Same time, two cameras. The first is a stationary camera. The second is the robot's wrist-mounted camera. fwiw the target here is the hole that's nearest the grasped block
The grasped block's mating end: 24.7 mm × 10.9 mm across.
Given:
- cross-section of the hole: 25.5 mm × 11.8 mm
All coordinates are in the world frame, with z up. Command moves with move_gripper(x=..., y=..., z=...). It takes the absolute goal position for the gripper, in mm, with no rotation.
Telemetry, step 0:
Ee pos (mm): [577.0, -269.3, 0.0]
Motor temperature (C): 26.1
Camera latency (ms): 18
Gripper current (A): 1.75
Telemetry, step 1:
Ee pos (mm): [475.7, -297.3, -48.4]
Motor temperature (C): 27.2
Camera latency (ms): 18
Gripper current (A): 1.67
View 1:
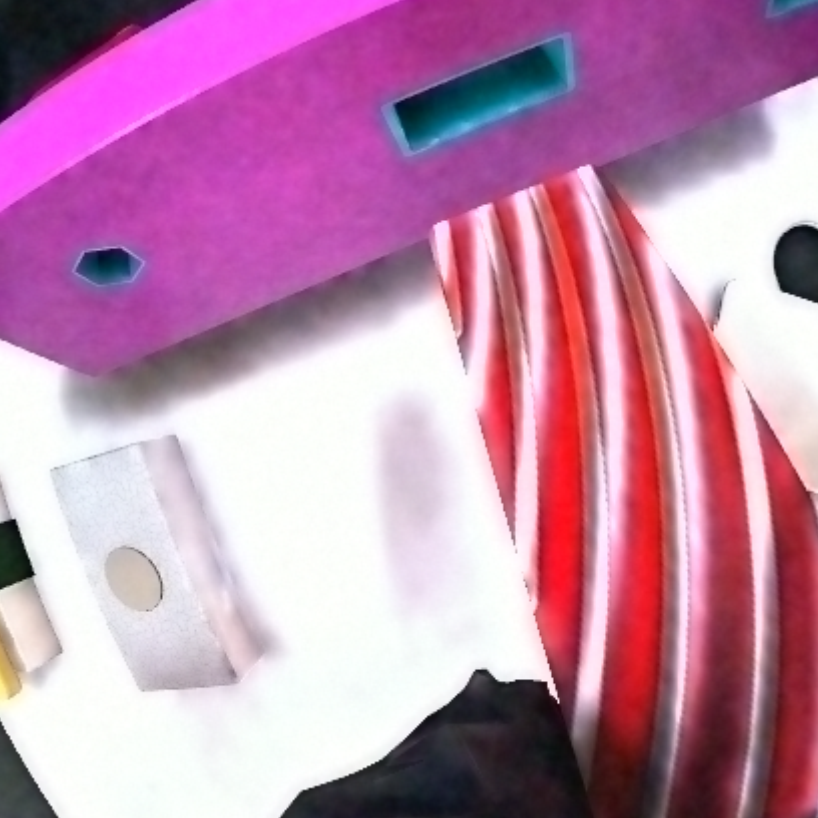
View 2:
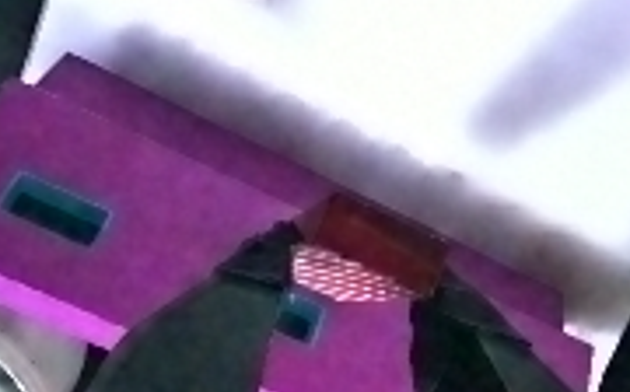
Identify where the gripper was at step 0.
[577.0, -269.3, 0.0]

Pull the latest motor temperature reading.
27.2 C

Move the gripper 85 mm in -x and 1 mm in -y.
move_gripper(x=390.7, y=-298.3, z=-48.4)
